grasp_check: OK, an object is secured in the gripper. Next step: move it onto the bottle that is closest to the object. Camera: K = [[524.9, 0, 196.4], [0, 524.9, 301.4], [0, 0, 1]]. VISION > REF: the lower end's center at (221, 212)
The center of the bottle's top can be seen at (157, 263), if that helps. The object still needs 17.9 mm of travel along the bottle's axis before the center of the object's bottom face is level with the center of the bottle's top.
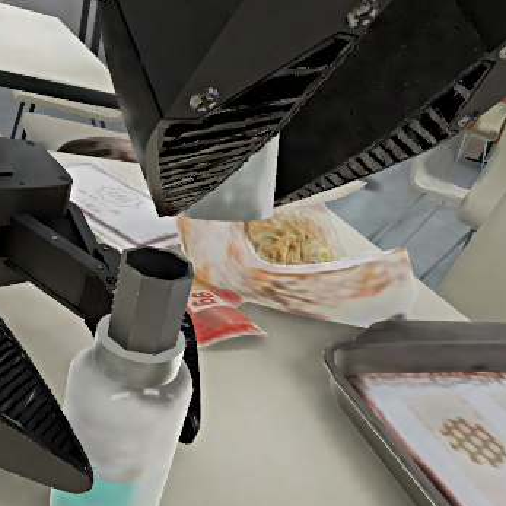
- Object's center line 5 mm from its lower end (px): (222, 193)
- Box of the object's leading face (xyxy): [170, 205, 272, 221]
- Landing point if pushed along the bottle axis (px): (205, 271)

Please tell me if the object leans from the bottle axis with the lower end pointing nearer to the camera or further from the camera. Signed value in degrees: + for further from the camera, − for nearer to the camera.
-11
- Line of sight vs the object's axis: 81 deg

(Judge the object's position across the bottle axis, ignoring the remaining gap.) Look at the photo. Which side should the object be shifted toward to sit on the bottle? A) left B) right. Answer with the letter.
A
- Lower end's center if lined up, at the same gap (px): (171, 202)
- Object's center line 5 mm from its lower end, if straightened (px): (226, 194)

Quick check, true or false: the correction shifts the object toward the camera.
True

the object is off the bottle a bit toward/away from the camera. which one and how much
away, 2.5 mm

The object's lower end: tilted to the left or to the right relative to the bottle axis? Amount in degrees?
Right, 12 deg
